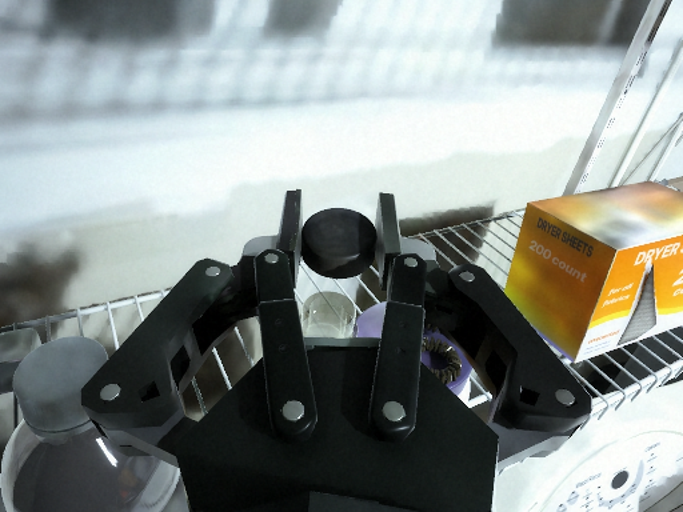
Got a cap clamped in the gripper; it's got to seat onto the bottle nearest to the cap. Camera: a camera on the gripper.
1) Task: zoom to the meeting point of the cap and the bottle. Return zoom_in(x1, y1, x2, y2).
zoom_in(250, 200, 420, 370)
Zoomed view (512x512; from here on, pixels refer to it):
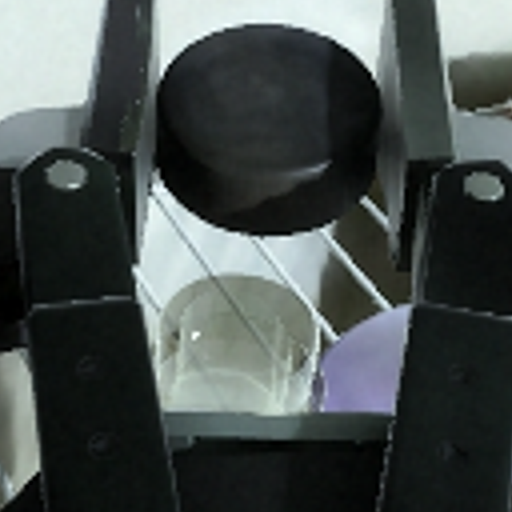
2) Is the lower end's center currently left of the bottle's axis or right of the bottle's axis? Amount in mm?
right, 0.2 mm
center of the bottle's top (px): (240, 322)
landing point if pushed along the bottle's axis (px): (241, 331)
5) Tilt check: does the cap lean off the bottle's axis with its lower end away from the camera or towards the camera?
away
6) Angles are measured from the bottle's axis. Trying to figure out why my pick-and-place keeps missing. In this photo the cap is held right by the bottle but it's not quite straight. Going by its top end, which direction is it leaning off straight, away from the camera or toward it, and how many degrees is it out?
Toward the camera, 10°
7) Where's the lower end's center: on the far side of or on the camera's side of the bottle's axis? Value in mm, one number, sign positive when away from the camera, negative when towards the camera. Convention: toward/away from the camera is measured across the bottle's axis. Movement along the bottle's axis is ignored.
-2.0
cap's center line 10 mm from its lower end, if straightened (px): (275, 93)
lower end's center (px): (266, 154)
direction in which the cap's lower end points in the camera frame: [-0.04, 0.69, 0.72]
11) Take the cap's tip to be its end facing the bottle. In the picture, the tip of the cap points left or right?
right
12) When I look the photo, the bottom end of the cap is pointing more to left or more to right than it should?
right
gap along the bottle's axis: 33.2 mm
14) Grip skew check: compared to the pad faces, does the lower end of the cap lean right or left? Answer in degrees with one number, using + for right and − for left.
0
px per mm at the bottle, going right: 6.6
